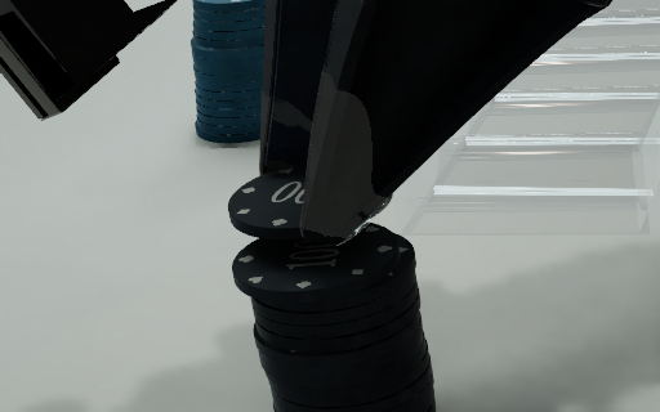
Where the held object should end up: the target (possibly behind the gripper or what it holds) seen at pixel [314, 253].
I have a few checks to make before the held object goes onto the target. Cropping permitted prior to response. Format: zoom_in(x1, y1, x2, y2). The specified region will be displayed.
zoom_in(190, 40, 490, 340)
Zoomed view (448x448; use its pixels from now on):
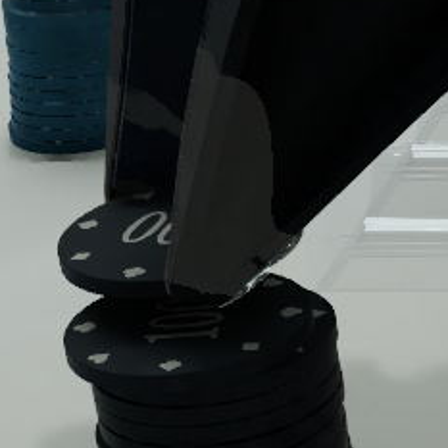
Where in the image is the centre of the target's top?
(186, 319)
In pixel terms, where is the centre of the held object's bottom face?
(181, 245)
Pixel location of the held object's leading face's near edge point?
(190, 294)
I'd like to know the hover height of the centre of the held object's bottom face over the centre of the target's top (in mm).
7.3
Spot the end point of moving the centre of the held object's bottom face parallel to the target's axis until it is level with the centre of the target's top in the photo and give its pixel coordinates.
(188, 288)
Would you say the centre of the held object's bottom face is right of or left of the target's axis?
Right
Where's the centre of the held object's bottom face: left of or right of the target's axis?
Right
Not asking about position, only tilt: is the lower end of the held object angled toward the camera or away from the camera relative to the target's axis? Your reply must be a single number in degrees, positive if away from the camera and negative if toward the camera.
+1
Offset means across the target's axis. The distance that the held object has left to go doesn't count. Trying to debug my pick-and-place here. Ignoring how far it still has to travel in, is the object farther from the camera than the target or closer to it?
Farther
